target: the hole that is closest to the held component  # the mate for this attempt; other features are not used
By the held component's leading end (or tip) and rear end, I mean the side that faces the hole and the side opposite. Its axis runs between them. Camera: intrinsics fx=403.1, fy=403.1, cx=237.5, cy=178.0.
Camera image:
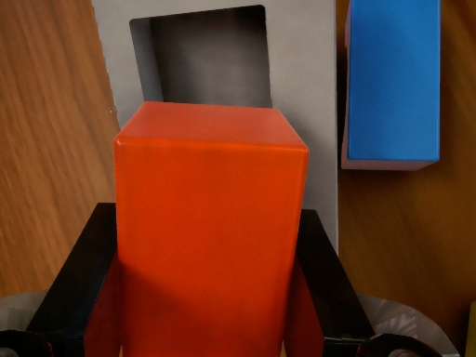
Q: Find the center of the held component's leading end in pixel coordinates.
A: (206, 228)
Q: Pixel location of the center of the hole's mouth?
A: (213, 144)
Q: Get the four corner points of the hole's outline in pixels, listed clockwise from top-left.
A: (128, 19), (265, 3), (282, 246), (173, 252)
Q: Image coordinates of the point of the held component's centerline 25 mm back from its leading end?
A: (204, 293)
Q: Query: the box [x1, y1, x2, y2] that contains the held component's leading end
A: [143, 99, 280, 328]
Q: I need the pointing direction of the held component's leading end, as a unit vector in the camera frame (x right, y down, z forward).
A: [-0.06, -0.36, 0.93]
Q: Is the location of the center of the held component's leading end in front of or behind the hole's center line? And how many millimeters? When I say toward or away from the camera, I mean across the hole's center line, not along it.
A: behind, 17.5 mm
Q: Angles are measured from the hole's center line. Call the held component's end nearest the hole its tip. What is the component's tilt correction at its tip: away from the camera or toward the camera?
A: The tip needs 4° toward the camera.
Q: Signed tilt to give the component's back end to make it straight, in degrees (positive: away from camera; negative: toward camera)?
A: +4°
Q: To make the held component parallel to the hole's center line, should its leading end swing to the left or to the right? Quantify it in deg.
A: right, 5°
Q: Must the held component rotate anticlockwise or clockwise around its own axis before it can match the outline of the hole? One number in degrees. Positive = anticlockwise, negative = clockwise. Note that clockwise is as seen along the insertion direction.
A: 10
